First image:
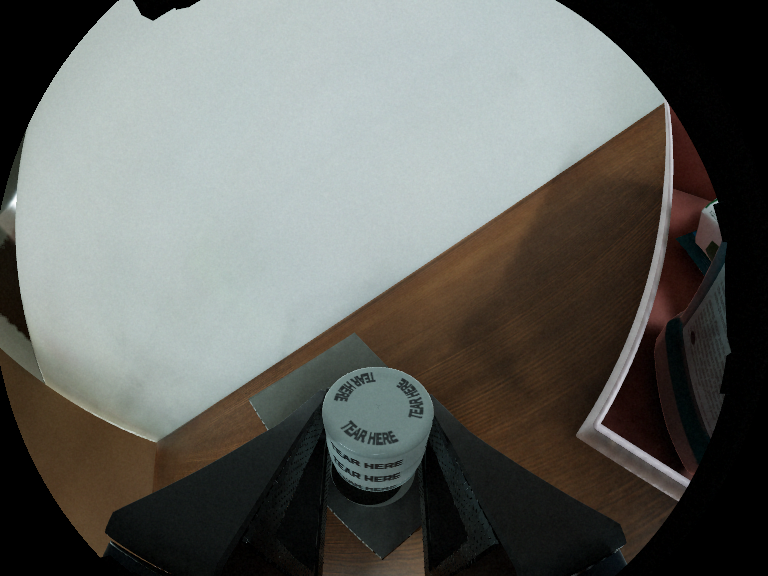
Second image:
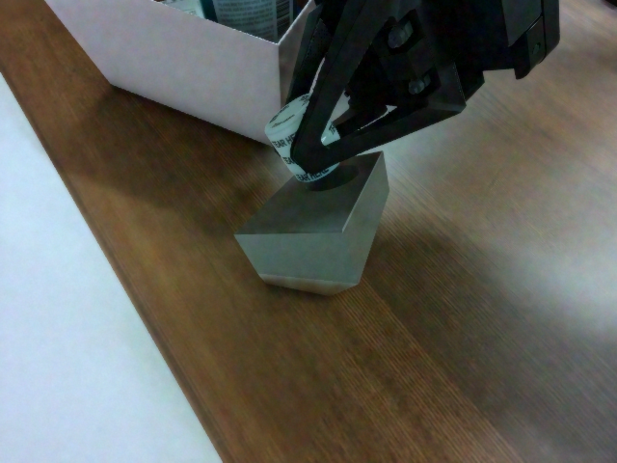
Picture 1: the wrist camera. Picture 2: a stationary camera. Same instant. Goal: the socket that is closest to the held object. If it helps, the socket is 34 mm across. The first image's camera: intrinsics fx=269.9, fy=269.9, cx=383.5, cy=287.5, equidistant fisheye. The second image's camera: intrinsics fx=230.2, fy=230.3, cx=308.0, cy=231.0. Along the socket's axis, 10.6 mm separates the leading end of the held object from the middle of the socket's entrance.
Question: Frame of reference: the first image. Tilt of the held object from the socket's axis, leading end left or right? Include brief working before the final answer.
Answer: Leading end at (376, 452)
30 mm back along its center line: (378, 410)
If it were straight, that would be at (389, 436)
The difference has a component of 11.2 px left
At about 3.66 px/mm, that's 11.2 / 3.66 = 3.1 mm
Its tail end leans asin(3.1 / 30) = 6° that way, so its leading end points right
Answer: right
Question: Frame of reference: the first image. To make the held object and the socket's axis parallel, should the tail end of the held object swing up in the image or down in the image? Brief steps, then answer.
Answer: Leading end at (376, 452)
30 mm back along its center line: (378, 410)
If it were straight, that would be at (389, 436)
The difference has a component of 27.1 px up in the image
At about 3.42 px/mm, that's 27.1 / 3.42 = 7.9 mm
Its tail end leans asin(7.9 / 30) = 15° that way, so its leading end points down in the image
Answer: down
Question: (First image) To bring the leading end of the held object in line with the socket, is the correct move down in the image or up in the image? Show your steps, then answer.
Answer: Leading end at (376, 452), socket at (373, 466)
Gap along the axis ≈ 10.6 mm
Pushed straight in, it lands at (373, 456)
Its miss has a component of 10.3 px up in the image
Scale that way ≈ 2.34 px/mm
Offset = 10.3 / 2.34 = 4.4 mm
Answer: down
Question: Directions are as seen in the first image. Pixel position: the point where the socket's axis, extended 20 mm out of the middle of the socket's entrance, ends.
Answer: (380, 461)
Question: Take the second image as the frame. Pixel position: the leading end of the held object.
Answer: (320, 163)
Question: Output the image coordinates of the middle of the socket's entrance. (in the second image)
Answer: (331, 177)
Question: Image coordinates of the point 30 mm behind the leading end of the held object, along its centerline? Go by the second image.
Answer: (291, 116)
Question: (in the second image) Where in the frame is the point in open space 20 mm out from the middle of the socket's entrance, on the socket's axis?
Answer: (321, 144)
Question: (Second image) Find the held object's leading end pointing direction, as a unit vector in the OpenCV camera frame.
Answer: [0.51, 0.60, 0.61]
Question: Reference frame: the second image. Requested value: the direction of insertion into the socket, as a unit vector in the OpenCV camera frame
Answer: [0.33, 0.80, 0.51]
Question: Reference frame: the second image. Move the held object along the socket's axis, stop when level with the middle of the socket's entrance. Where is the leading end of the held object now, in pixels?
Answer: (325, 180)
